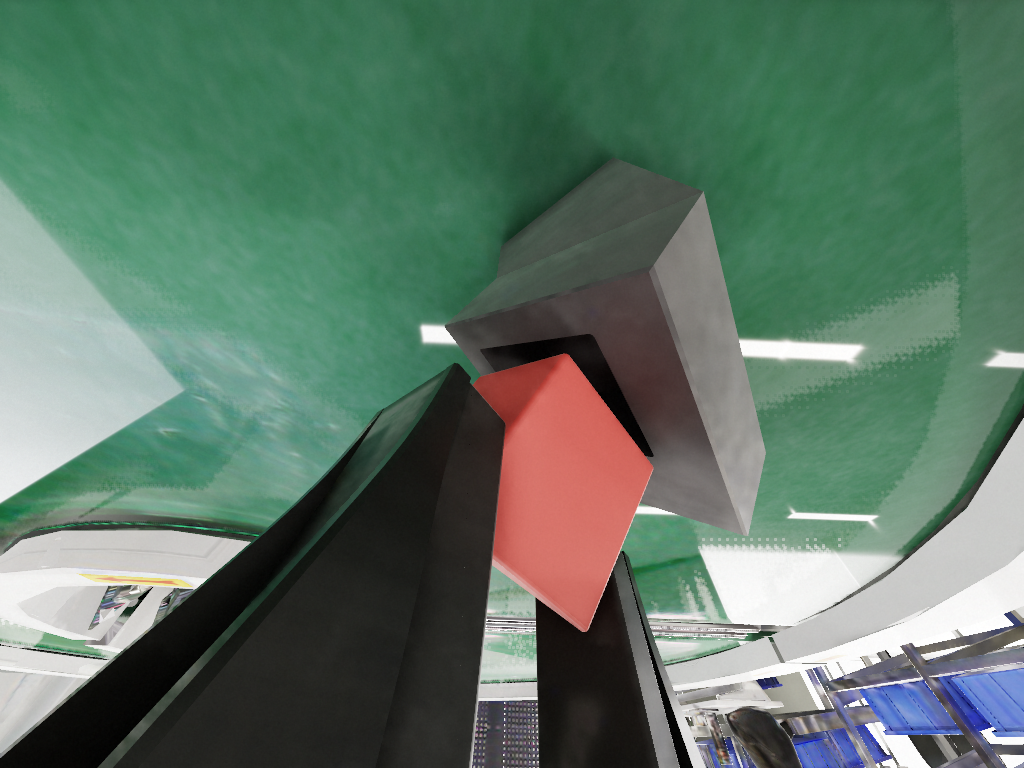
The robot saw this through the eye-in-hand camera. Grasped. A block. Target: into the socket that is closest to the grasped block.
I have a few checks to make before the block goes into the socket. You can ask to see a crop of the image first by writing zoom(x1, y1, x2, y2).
zoom(430, 240, 720, 530)
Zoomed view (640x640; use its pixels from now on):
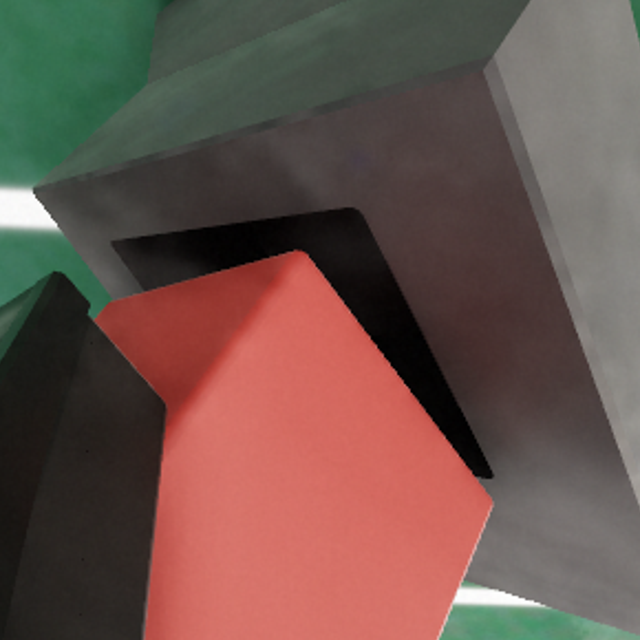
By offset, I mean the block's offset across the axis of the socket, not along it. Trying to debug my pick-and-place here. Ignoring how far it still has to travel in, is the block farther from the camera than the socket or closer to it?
Farther
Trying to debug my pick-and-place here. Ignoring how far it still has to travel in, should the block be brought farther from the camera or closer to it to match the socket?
Closer
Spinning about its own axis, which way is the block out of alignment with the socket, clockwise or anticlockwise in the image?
It's out anticlockwise.
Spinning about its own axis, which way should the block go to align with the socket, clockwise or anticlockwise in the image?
It should go clockwise.
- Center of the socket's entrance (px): [288, 352]
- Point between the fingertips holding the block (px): [207, 567]
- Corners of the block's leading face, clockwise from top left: [109, 299], [305, 243], [499, 502], [268, 474]
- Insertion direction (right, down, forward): [0.56, -0.69, 0.47]
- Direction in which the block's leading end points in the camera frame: [0.55, -0.69, 0.47]
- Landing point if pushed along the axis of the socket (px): [297, 366]
